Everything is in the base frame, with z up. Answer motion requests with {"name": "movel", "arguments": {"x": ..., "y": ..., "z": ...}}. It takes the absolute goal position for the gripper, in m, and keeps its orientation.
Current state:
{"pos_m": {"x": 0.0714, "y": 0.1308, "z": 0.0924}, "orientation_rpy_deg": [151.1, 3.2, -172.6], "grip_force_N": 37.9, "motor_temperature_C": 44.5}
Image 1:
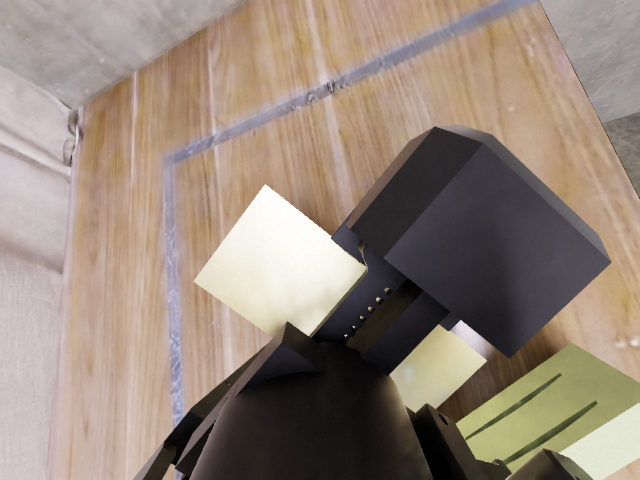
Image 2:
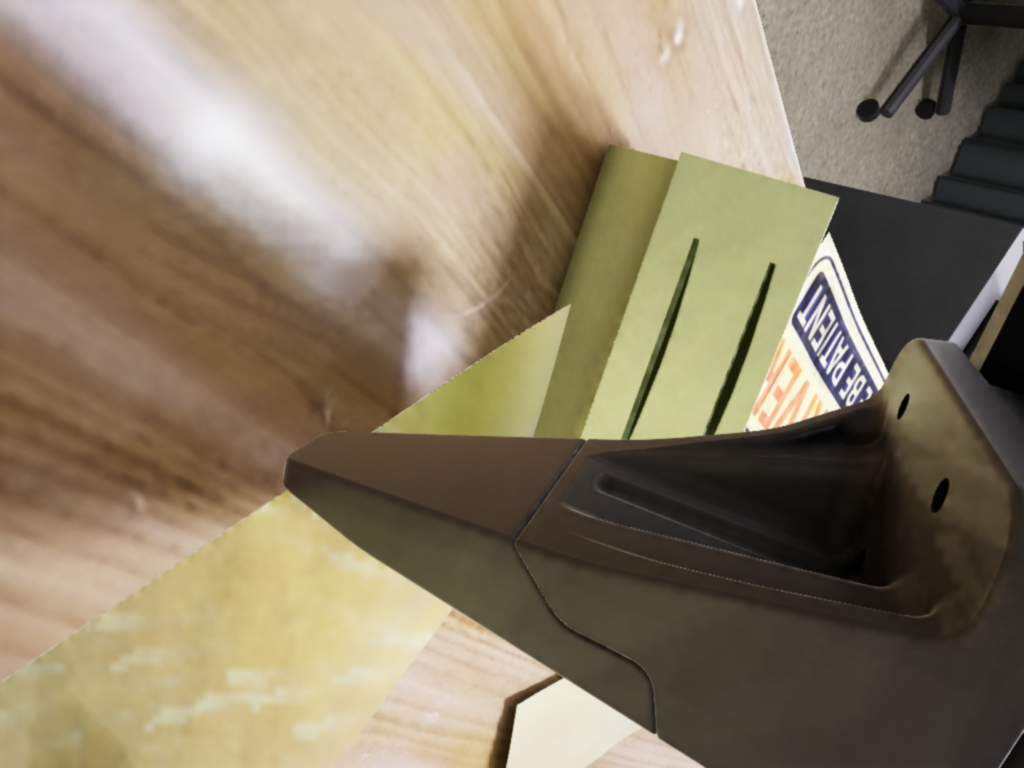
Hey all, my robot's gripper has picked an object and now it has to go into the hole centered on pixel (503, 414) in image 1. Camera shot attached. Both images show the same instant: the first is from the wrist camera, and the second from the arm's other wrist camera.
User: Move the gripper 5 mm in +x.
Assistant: {"name": "movel", "arguments": {"x": 0.0764, "y": 0.1308, "z": 0.0924}}
